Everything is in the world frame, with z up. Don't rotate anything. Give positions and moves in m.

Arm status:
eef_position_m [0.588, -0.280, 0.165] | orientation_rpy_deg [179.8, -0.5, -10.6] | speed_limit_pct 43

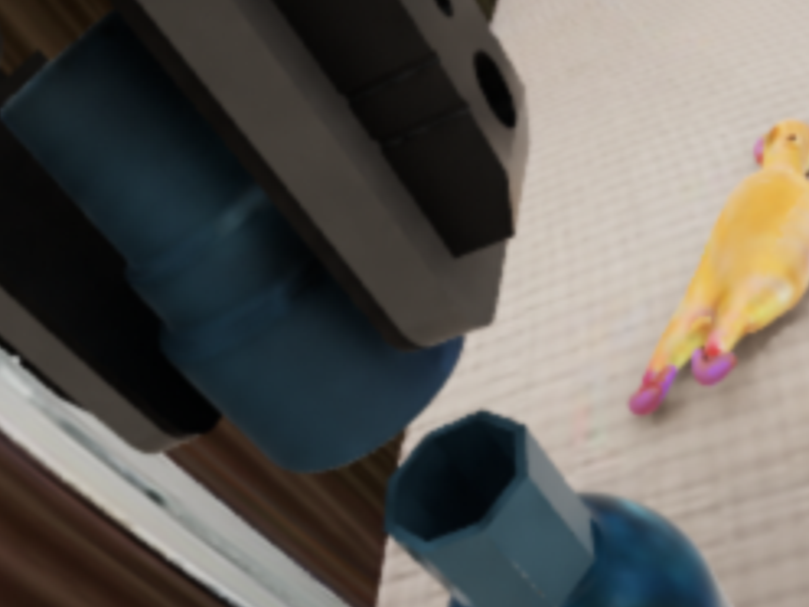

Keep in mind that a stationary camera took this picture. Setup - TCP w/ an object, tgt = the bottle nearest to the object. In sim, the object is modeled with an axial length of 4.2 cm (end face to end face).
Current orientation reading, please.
[179.8, -0.5, -10.6]
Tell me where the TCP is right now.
[0.588, -0.280, 0.165]
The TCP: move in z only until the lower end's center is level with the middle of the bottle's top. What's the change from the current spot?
[0.000, 0.000, -0.016]
